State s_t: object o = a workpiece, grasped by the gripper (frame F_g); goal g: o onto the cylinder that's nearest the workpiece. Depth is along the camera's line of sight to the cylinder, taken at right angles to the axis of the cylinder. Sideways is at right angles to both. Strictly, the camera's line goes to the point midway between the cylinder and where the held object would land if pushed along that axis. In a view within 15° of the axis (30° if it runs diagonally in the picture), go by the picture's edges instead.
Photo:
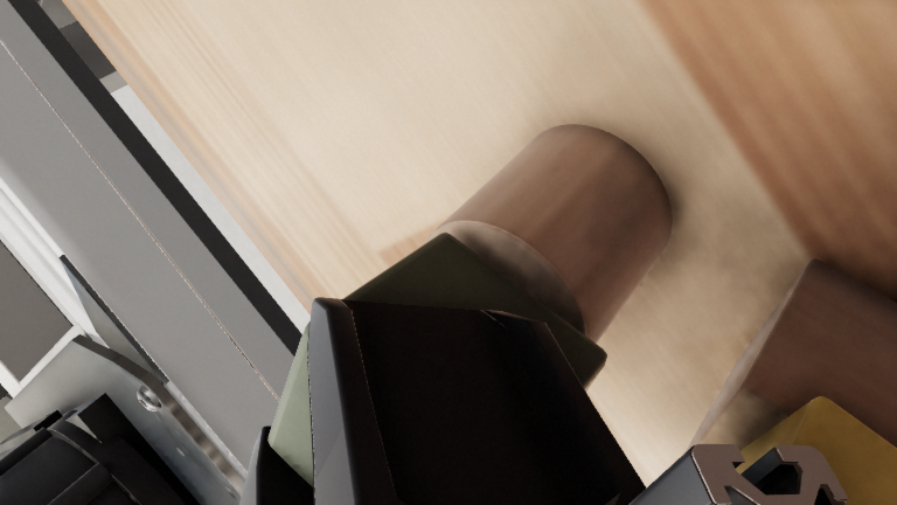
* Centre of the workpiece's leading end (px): (489, 353)
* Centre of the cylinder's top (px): (498, 306)
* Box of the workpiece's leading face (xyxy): [386, 226, 615, 469]
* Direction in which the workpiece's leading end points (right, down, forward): [0.54, -0.40, 0.74]
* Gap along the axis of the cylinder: 5.4 mm
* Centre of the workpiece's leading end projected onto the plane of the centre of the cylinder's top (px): (509, 329)
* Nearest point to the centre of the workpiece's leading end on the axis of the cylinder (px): (477, 329)
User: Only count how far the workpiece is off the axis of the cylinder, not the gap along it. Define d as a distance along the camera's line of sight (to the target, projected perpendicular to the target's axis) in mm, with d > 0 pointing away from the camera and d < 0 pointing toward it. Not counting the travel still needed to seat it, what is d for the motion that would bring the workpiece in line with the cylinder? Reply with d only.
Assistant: -2.4
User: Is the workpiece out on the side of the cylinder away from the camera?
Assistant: Yes
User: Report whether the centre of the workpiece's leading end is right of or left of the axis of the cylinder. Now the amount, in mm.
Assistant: 3.5 mm right
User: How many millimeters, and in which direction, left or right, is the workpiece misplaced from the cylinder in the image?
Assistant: 3.5 mm, right
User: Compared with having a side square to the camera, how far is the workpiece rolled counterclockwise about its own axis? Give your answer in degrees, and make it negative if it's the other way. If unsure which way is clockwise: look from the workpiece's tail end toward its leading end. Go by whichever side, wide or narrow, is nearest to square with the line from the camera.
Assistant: 11
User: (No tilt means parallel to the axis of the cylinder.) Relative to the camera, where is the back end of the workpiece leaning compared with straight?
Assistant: Toward the camera
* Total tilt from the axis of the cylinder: 13°
